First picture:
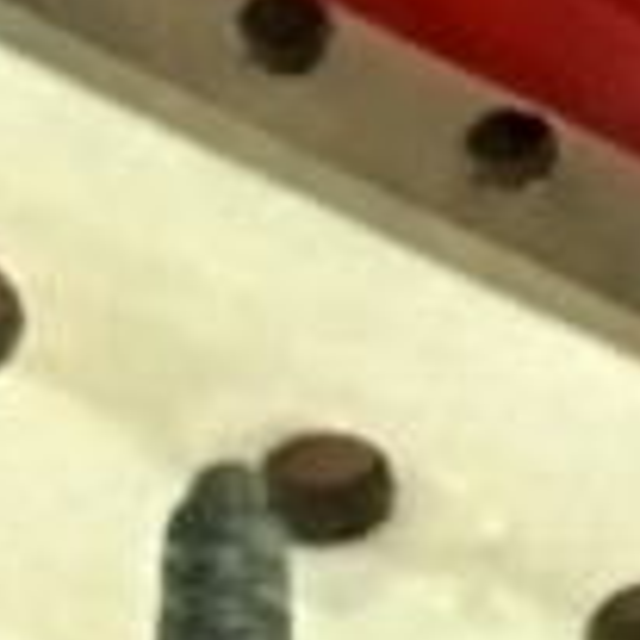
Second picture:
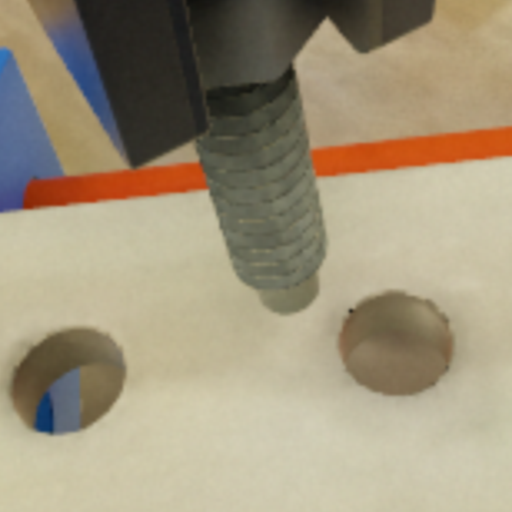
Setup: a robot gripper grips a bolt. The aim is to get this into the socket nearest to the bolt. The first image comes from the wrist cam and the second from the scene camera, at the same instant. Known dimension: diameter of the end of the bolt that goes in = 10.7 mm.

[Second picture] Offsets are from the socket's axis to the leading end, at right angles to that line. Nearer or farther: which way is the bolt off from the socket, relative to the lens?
Farther

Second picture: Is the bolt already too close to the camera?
No

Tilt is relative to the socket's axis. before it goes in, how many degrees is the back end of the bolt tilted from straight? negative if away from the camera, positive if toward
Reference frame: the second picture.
-4°

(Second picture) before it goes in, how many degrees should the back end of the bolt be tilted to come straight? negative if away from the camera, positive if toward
+4°

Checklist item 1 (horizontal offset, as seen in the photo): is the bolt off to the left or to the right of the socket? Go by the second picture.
Left

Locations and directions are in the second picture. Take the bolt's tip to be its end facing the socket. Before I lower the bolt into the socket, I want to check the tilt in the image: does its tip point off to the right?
Yes

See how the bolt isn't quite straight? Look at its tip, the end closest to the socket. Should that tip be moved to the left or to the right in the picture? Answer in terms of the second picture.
Left
